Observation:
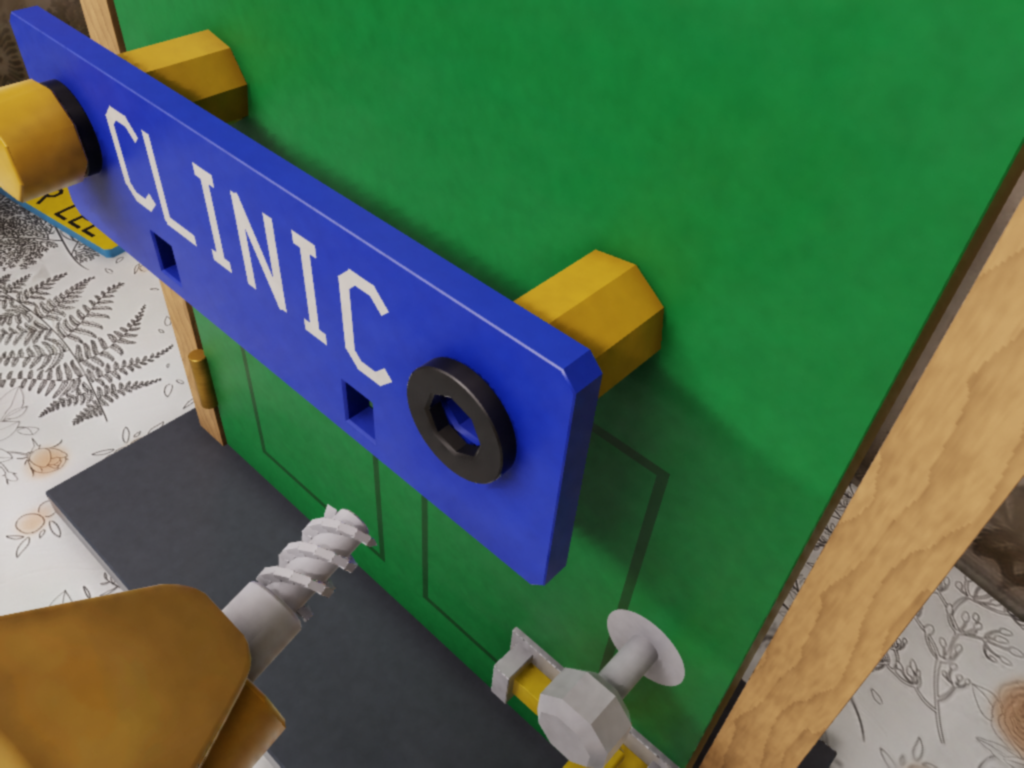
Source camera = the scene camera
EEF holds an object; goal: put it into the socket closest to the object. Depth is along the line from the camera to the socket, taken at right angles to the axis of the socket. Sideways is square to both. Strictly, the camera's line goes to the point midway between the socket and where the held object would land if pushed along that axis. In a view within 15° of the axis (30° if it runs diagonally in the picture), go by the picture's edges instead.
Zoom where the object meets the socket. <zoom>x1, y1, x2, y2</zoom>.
<zoom>170, 280, 560, 670</zoom>
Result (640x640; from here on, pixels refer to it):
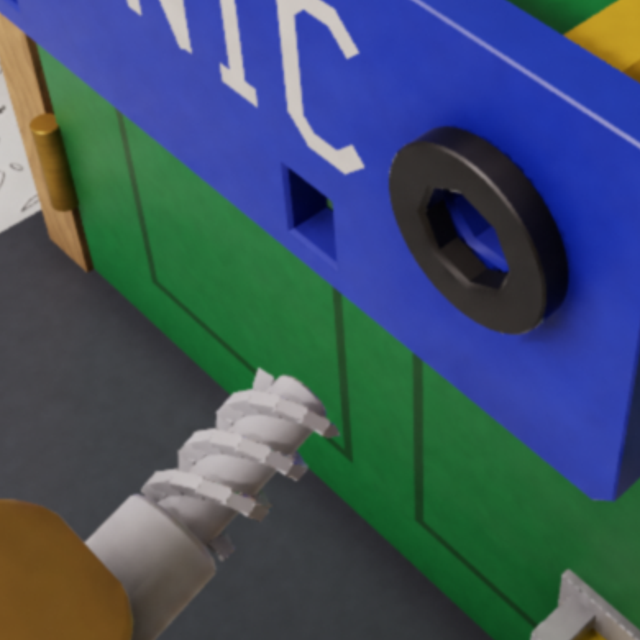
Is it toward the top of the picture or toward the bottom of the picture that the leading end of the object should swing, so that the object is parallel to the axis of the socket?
Down
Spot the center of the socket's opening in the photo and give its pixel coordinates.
(462, 241)
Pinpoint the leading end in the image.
(304, 395)
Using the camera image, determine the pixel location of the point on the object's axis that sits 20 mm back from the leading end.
(153, 556)
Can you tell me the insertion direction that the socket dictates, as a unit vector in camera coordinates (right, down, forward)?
[0.68, -0.48, 0.56]
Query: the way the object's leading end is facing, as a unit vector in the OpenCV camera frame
[0.59, -0.64, 0.50]
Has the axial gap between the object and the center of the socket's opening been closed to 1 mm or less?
No
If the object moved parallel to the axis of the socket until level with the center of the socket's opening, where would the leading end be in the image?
(481, 266)
